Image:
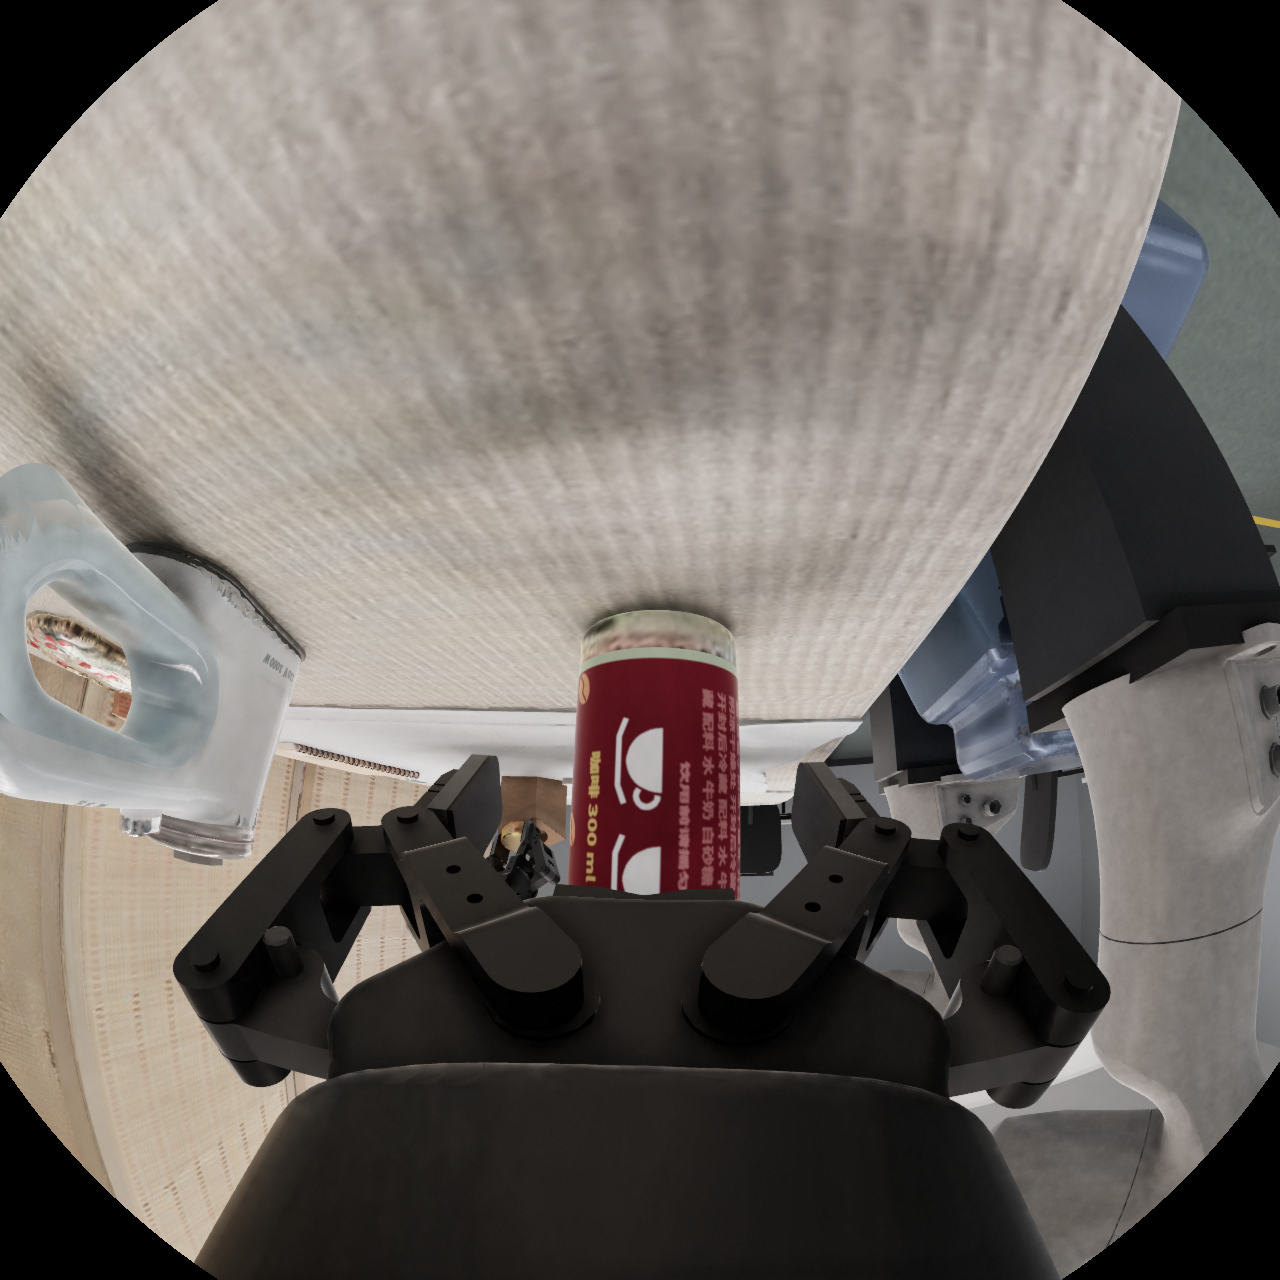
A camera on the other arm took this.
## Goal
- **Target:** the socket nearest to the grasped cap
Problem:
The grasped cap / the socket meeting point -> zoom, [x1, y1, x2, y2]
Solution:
[470, 780, 570, 880]
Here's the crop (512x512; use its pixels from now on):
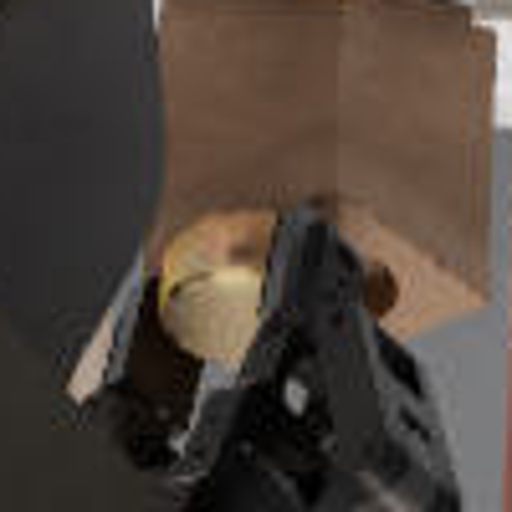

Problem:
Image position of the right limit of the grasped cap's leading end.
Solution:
(333, 265)

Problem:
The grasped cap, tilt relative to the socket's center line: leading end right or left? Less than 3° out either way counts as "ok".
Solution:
ok

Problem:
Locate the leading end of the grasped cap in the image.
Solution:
(248, 260)

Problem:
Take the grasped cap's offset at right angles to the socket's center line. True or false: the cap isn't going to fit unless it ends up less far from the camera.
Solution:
False

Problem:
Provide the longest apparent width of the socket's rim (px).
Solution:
169

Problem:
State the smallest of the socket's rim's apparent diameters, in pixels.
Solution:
93

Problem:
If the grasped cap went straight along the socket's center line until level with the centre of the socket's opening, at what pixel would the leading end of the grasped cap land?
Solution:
(249, 242)

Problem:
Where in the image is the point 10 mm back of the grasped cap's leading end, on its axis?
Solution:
(246, 293)

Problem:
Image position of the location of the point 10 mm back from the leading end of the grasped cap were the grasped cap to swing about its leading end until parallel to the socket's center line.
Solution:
(247, 294)

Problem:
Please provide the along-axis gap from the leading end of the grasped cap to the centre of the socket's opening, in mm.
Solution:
5.5

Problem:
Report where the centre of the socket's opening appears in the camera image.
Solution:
(314, 289)
